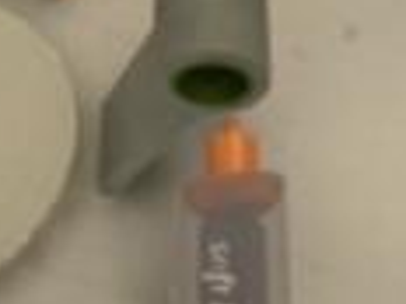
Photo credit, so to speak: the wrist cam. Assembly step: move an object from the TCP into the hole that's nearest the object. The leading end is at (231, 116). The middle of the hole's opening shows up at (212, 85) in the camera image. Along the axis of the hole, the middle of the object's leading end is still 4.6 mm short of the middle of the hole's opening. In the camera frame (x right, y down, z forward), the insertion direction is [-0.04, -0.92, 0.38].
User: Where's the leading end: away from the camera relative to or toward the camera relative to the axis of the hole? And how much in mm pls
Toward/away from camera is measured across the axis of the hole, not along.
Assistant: away, 6 mm
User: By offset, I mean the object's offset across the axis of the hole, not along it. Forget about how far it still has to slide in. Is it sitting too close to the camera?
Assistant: No
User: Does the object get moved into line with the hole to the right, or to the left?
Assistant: left
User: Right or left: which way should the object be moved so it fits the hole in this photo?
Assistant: left
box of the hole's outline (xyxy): [175, 64, 247, 103]
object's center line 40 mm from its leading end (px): (233, 287)
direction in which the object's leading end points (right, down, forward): [-0.04, -0.94, 0.35]
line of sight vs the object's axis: 62°
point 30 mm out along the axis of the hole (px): (213, 209)
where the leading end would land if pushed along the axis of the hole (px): (230, 98)
